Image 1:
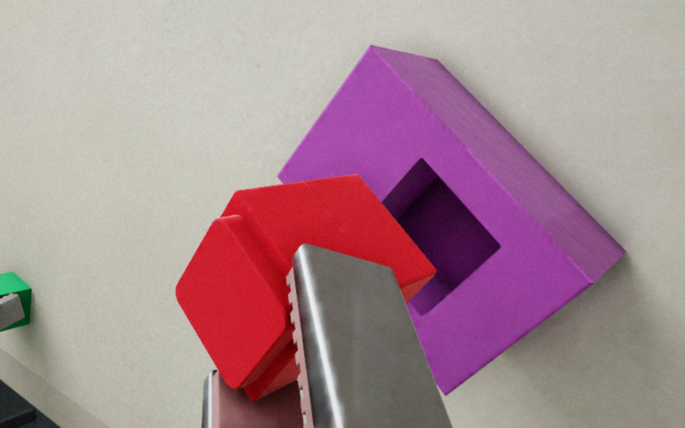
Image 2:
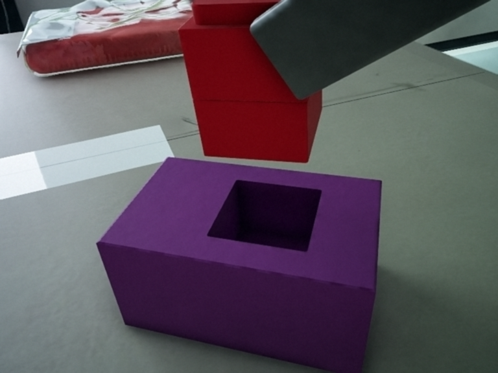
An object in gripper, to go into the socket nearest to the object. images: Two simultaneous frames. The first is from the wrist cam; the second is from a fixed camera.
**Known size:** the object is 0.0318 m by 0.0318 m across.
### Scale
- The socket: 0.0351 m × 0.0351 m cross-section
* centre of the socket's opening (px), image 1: [421, 239]
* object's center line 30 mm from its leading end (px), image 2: [257, 38]
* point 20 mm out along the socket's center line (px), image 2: [266, 165]
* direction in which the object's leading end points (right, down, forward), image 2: [0.10, 0.77, 0.62]
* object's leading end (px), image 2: [266, 131]
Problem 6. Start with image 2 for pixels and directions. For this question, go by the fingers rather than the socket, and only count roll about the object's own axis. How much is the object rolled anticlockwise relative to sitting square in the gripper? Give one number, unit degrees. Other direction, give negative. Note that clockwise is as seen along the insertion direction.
-1
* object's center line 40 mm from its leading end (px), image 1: [237, 301]
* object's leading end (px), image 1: [361, 260]
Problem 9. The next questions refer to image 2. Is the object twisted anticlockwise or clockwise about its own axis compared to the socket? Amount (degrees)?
anticlockwise, 1°
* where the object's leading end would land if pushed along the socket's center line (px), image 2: [268, 211]
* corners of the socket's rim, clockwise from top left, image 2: [236, 179], [322, 189], [307, 252], [206, 236]
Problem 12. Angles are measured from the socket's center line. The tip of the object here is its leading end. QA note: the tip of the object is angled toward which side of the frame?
Right
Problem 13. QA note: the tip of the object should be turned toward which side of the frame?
Left
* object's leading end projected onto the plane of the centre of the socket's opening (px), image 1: [422, 239]
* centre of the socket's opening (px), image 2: [267, 211]
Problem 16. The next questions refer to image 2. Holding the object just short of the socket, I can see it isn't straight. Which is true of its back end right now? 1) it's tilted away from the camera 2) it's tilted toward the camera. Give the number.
2
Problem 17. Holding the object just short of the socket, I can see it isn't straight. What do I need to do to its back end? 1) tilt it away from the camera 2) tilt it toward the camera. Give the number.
1
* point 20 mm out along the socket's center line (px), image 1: [387, 250]
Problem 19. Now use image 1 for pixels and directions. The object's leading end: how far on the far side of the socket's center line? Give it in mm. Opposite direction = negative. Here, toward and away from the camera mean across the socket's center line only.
-0.2
